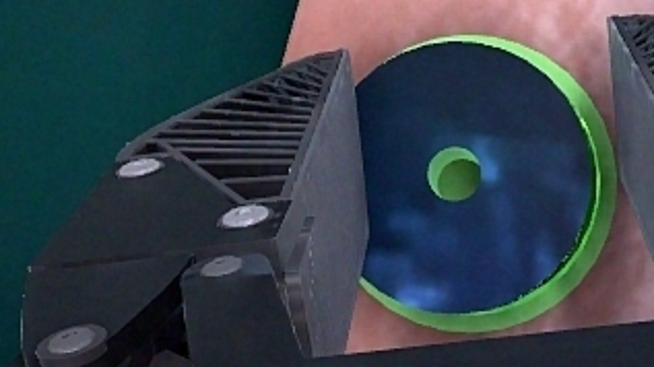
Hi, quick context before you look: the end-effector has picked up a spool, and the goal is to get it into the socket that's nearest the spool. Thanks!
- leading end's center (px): (462, 183)
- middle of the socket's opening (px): (468, 181)
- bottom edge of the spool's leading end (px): (460, 313)
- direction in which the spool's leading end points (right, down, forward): [0.08, 0.23, 0.97]
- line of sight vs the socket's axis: 3.7 deg
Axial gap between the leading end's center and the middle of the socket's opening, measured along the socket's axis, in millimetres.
Unclear when looking along the axis: probably 0 to 20 mm. A look from the side would settle it.
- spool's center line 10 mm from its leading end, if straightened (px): (458, 185)
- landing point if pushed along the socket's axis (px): (464, 182)
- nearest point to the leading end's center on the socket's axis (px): (466, 182)
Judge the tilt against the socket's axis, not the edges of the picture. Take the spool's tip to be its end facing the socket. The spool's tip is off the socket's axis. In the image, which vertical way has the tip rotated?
Down
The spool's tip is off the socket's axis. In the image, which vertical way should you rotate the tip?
Up
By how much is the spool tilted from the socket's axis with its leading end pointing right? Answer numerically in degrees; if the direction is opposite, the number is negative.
1.2
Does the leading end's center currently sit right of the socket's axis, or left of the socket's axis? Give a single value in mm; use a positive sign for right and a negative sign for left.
-0.6
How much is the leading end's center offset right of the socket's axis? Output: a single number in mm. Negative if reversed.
-0.6
